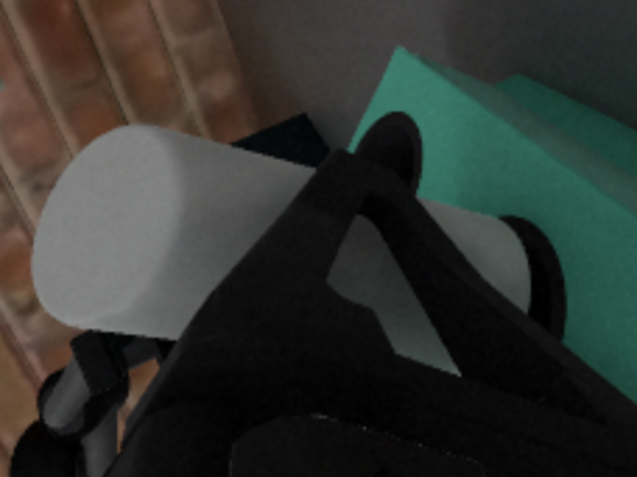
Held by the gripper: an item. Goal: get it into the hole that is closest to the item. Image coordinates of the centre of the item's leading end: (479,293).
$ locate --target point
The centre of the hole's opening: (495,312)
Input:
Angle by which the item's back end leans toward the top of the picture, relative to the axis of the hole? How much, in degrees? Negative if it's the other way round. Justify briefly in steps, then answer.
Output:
Leading end at (479,293)
50 mm back along its center line: (280,254)
If it were straight, that would be at (282,247)
The difference has a component of 7.1 px toward the bottom of the picture
At about 5.52 px/mm, that's 7.1 / 5.52 = 1.3 mm
Its back end leans asin(1.3 / 50) = 1° that way, so its leading end points toward the top of the picture
So: -1
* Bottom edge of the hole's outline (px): (480,395)
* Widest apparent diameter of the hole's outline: 165 px
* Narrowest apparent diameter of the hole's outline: 104 px
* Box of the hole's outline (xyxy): [446, 233, 551, 397]
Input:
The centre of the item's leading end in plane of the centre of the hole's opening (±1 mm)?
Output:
No
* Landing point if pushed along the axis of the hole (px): (496,297)
